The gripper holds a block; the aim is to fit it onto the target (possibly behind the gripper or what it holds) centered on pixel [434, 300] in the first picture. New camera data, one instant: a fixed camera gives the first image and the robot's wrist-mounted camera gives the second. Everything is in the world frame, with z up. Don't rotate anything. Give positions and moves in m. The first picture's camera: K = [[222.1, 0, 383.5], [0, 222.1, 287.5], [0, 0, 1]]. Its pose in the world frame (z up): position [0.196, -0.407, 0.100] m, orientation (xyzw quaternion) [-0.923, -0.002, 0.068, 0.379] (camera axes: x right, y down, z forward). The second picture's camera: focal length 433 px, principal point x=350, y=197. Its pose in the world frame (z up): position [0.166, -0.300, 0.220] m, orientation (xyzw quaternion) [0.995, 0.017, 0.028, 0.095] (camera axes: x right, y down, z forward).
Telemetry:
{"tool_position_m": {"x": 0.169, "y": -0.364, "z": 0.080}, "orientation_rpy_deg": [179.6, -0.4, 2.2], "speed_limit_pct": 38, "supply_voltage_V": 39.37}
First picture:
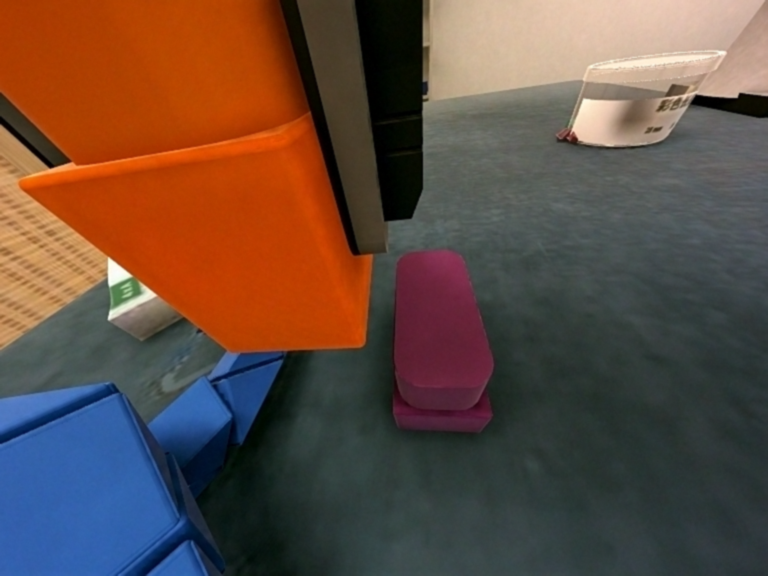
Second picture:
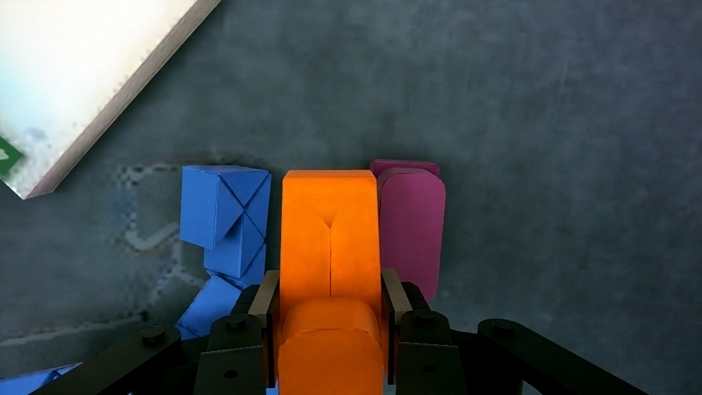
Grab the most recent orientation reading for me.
[179.6, -0.4, 2.2]
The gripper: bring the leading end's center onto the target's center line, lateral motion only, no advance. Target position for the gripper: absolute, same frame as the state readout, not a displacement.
{"x": 0.204, "y": -0.365, "z": 0.080}
